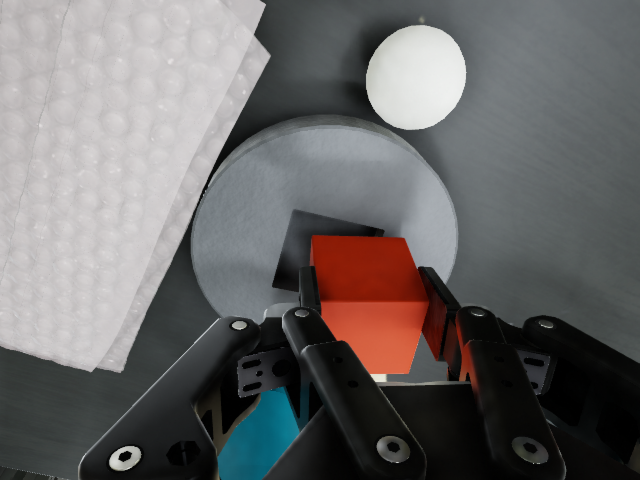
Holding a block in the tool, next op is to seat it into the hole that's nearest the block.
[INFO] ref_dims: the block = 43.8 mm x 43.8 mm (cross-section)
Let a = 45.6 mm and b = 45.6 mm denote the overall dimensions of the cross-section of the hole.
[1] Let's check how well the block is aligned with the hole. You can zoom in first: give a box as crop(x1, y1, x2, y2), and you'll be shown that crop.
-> crop(220, 130, 510, 420)
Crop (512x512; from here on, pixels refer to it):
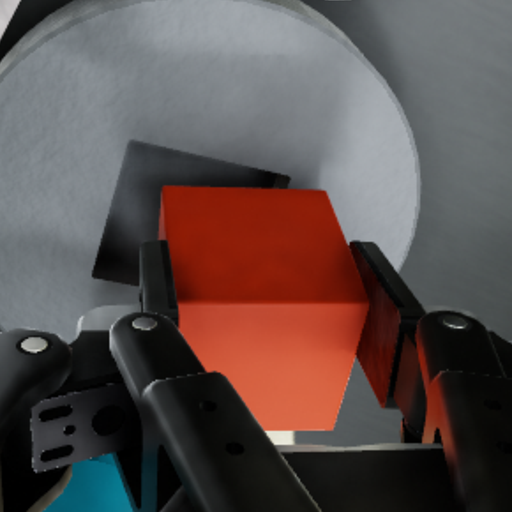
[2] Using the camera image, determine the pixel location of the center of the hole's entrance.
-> (188, 228)
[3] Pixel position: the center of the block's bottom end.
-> (235, 250)
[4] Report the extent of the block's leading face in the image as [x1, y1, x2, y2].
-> [153, 184, 326, 308]
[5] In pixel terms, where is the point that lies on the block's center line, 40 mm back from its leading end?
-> (256, 360)
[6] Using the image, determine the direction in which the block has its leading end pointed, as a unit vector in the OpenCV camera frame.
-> [-0.06, -0.57, 0.82]
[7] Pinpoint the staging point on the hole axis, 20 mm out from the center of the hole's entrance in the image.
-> (193, 270)
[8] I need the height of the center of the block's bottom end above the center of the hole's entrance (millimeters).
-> 4.6 mm
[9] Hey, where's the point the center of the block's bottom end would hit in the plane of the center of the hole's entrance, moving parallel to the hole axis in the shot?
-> (233, 241)
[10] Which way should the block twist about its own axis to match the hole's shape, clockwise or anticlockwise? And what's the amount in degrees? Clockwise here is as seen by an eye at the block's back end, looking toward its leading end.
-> Clockwise, 12 deg
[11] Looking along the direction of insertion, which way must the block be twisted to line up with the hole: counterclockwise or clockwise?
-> clockwise
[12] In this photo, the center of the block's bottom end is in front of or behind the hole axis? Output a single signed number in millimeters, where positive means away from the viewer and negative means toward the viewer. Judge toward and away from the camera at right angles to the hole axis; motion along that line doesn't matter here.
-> 7.1
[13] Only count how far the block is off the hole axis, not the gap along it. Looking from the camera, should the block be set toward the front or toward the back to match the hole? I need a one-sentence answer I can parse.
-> It should be set toward the front.
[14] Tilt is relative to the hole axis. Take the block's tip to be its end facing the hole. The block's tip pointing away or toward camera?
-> toward
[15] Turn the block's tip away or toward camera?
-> away
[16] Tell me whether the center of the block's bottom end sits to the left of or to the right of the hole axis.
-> Right
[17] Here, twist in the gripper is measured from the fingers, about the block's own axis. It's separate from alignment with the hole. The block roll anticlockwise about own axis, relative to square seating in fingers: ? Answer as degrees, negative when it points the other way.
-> -1
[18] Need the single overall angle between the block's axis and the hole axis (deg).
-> 6 deg
